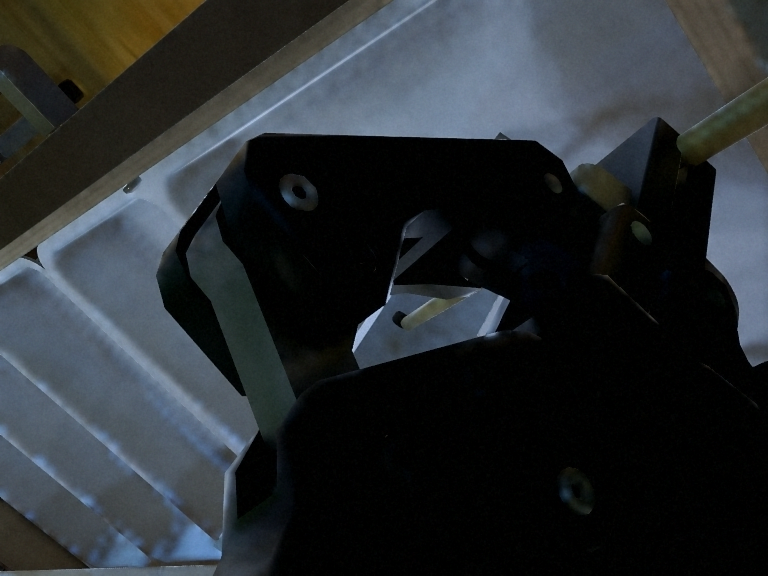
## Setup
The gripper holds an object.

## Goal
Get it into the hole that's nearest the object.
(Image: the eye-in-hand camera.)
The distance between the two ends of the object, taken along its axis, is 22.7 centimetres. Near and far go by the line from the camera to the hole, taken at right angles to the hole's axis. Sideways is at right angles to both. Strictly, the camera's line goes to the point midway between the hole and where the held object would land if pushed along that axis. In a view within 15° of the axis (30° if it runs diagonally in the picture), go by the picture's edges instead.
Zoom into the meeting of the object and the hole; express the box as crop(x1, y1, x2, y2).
crop(360, 280, 470, 390)
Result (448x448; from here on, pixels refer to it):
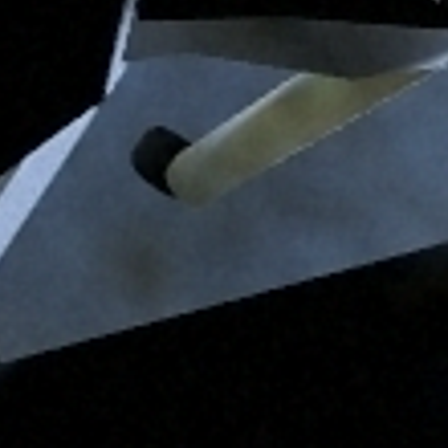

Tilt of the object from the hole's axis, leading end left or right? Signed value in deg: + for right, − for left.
-10

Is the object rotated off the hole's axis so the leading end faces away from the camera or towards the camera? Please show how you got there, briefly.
If it were straight, the object would be seen about 39° from end-on
It's seen about 34° from end-on
Its rear end leans 39 - 34 = 5° towards the camera, so its leading end points away from the camera
Answer: Away

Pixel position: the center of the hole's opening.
(168, 162)

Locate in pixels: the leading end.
(192, 179)

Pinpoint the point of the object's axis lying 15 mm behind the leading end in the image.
(291, 117)

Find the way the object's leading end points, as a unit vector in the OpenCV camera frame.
[-0.46, 0.33, 0.83]

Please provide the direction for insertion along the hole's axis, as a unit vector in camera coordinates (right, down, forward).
[-0.39, 0.50, 0.77]

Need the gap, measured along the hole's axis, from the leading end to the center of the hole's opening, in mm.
4.5 mm

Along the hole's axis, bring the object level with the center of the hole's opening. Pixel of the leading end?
(167, 206)

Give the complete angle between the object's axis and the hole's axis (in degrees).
11 deg
